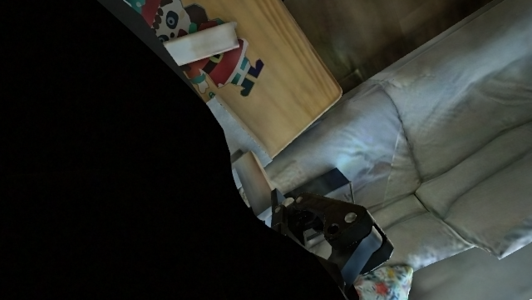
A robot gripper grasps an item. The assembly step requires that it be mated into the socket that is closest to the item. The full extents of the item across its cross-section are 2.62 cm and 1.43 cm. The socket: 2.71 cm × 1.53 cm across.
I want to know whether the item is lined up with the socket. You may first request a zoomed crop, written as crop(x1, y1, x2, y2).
crop(200, 140, 300, 240)
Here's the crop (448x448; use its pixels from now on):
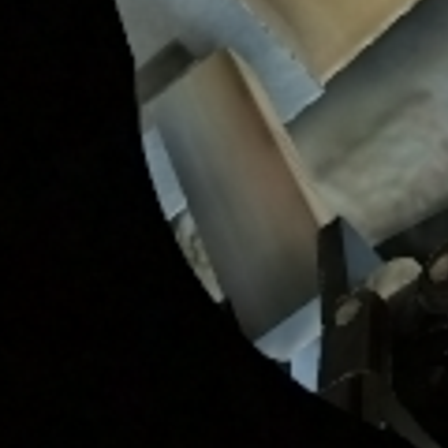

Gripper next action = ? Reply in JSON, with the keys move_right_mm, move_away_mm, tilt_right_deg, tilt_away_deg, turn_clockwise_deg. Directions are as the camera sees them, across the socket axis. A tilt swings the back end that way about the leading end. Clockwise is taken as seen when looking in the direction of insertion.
{"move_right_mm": -11.6, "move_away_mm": 1.5, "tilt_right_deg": -14, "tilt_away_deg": -21, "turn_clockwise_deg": -2}

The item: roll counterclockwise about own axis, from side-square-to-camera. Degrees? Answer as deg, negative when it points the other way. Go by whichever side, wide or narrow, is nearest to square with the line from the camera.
19
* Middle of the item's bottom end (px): (201, 86)
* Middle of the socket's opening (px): (157, 88)
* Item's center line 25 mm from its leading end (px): (231, 153)
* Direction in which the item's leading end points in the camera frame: [-0.37, -0.62, 0.69]

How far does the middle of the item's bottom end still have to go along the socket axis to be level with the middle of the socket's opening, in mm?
Unclear at this size: roughly 0 to 19 mm. A closer look would settle it.
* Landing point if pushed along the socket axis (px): (200, 80)
